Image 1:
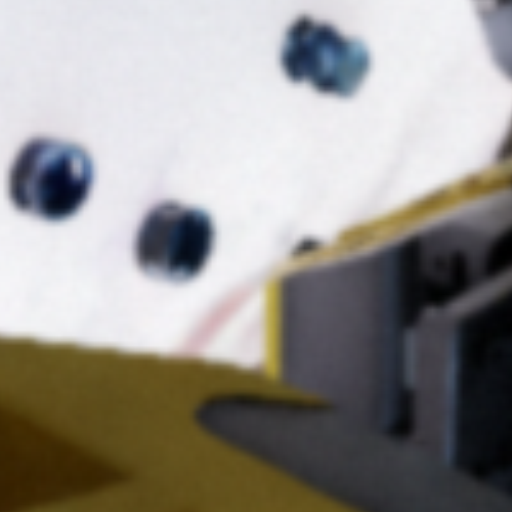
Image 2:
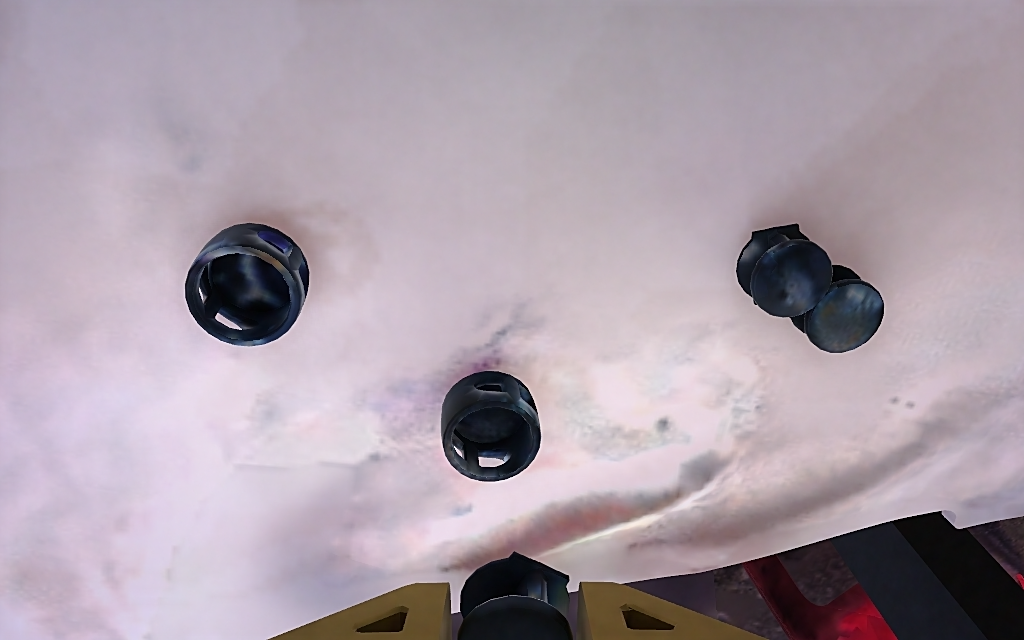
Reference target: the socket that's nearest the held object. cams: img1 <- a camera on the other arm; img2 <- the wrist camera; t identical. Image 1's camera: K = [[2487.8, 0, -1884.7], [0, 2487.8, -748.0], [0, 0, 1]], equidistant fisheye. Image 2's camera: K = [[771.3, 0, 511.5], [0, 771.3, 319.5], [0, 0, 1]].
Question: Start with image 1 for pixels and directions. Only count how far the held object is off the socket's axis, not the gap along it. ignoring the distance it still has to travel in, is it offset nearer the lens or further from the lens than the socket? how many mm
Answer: nearer the lens, 0.9 mm
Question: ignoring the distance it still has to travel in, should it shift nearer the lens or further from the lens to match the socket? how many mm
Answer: further from the lens, 0.9 mm
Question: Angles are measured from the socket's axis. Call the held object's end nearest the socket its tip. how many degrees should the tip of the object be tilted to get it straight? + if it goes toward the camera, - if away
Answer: +5°
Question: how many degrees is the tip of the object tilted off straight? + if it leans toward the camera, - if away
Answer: -5°
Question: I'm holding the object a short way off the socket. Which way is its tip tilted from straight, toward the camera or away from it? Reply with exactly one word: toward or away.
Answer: away
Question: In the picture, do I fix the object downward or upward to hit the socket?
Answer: Fix it downward in the picture.
